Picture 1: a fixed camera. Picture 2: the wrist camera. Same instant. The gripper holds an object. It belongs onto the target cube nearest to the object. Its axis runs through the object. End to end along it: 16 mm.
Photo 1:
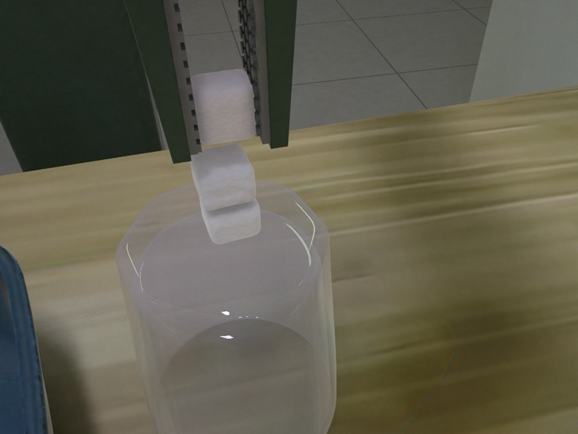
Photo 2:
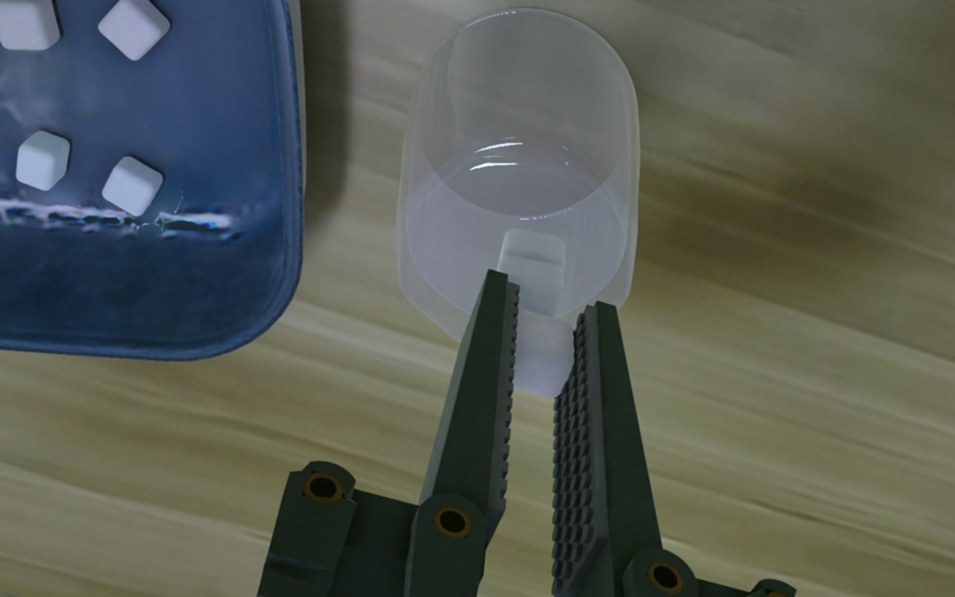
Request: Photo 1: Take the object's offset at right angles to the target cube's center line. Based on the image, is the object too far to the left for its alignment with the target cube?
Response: No

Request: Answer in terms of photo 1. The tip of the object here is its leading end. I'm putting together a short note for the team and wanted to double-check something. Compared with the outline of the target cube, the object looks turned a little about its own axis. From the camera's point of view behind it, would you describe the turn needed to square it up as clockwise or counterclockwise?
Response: Counterclockwise

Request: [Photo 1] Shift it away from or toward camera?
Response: Toward

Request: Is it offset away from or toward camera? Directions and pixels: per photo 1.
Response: Away
